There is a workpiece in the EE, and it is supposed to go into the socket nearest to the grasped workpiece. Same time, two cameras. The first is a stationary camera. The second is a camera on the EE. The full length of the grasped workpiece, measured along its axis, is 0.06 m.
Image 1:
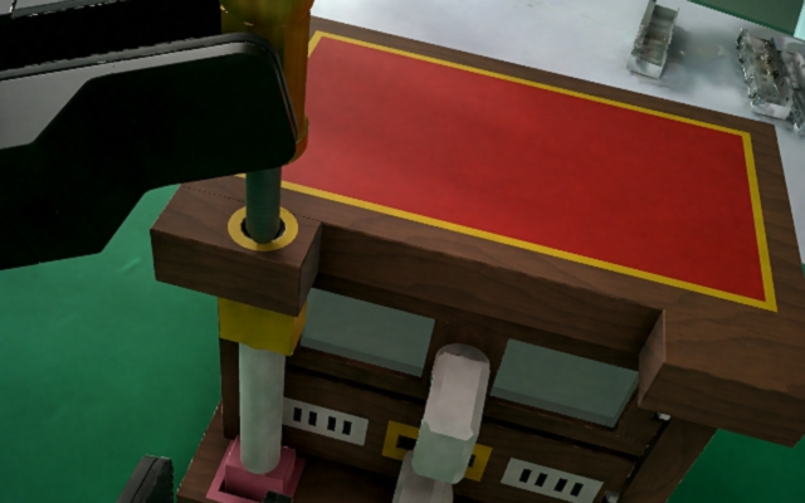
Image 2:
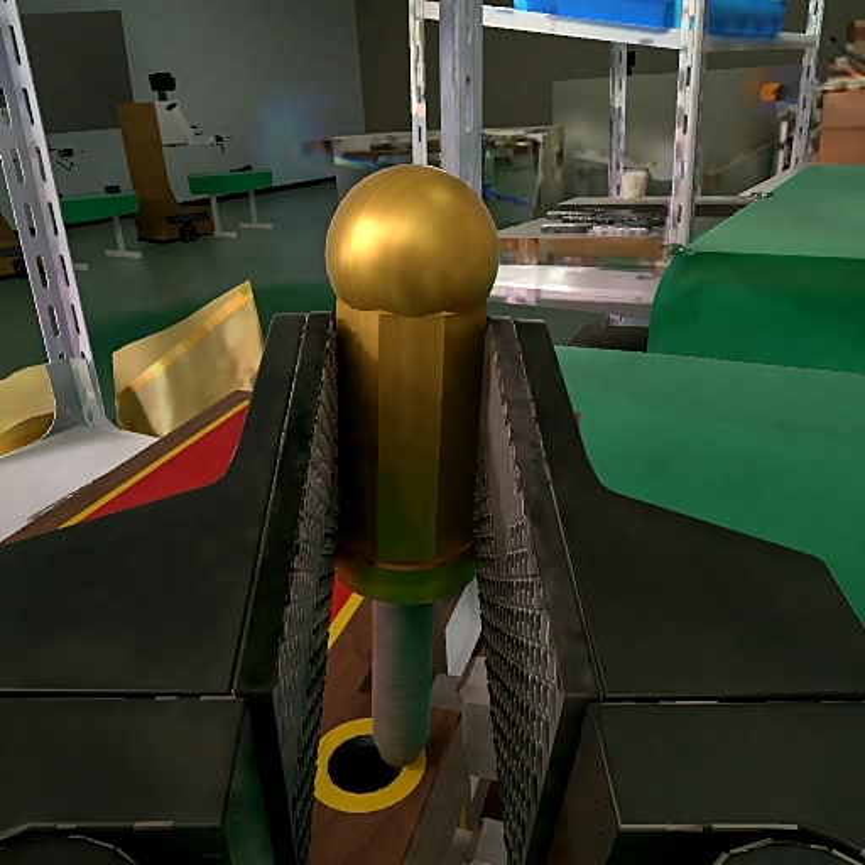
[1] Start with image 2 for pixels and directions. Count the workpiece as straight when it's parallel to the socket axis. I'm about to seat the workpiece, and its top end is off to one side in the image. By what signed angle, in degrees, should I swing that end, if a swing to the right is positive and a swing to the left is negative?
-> -5°
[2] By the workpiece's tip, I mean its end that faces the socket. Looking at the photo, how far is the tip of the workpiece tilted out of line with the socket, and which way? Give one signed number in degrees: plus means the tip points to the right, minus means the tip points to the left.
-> -5°
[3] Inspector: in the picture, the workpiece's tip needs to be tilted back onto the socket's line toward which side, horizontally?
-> Right
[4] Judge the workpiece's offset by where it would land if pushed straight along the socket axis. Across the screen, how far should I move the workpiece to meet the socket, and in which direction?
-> 3.7 mm to the left
